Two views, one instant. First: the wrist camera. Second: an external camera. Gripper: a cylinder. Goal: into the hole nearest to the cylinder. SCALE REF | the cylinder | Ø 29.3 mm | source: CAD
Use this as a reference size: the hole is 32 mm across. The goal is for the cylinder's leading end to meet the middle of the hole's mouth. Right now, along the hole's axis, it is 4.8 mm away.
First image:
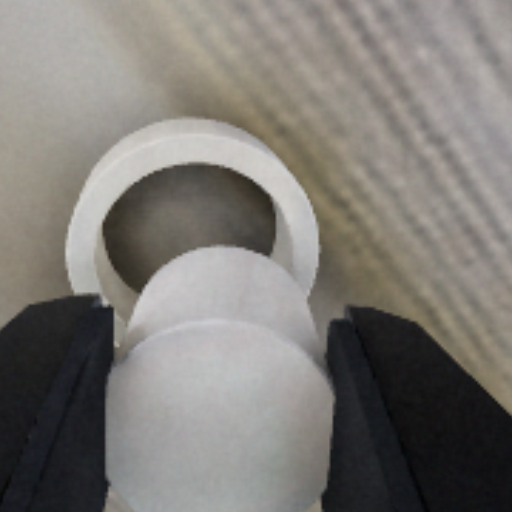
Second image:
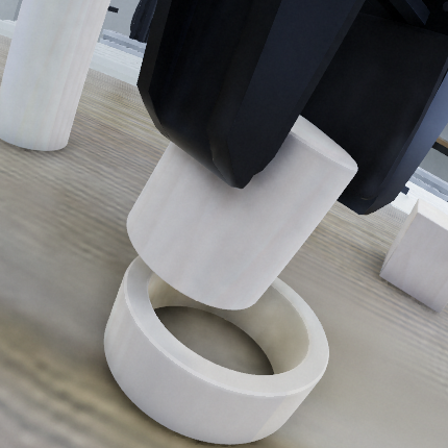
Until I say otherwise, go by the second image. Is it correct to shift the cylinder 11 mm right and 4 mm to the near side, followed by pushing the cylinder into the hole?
Not yet. Tilt the cylinder's rear end 9° left, pivoting on its leading end. Then make that move, and guide it straight in.
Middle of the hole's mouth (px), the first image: x=195, y=261
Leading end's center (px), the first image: x=222, y=331
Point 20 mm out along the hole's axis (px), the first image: x=205, y=319
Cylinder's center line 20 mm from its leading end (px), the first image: x=219, y=391
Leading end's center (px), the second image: x=195, y=253
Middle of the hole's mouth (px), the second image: x=233, y=306
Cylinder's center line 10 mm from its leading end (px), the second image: x=223, y=212
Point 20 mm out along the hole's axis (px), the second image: x=280, y=216
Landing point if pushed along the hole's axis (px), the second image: x=187, y=272
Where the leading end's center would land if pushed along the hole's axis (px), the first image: x=219, y=317

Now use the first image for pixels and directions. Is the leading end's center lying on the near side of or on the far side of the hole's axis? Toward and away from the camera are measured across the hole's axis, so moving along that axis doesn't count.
Far side
